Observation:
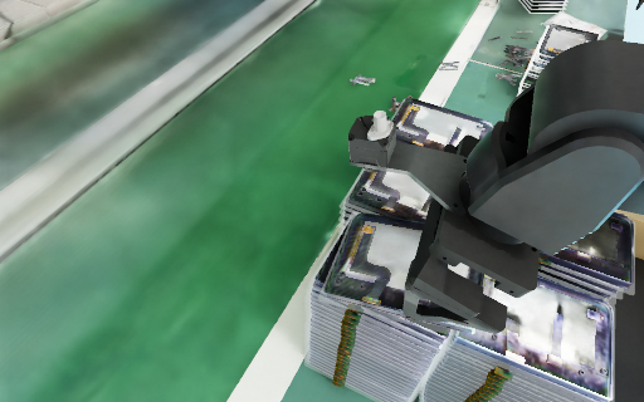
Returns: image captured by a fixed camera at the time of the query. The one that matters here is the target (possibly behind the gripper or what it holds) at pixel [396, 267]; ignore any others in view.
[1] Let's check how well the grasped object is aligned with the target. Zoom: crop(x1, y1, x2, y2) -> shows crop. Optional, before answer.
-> crop(250, 72, 580, 402)
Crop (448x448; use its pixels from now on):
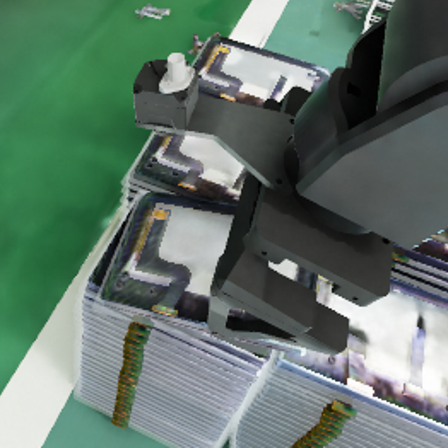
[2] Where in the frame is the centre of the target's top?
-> (198, 265)
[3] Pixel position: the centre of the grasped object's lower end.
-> (214, 266)
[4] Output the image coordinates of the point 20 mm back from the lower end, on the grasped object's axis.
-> (214, 248)
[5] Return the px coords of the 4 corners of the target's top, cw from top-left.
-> (143, 187), (306, 250), (268, 364), (85, 281)
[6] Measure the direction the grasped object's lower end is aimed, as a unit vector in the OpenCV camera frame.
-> [0.16, 0.67, 0.72]
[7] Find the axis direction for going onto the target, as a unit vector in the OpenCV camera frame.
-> [-0.02, 0.67, 0.74]
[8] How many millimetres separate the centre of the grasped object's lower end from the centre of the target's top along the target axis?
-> 17.7 mm
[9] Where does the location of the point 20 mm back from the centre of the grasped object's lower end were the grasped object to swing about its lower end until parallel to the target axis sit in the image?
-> (220, 248)
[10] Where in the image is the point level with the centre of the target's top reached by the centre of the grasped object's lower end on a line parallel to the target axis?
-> (210, 281)
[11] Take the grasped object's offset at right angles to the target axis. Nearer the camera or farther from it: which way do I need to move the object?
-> Farther from it.
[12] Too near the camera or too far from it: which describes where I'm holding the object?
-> Too near the camera.
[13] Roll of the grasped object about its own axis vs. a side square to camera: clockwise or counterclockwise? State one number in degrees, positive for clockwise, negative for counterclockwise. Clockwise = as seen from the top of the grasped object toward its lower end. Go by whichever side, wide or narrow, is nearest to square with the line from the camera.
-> 15
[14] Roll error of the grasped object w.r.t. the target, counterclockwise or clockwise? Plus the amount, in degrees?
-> Counterclockwise, 6 deg
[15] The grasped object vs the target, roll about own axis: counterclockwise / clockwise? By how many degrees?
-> Counterclockwise, 6 deg
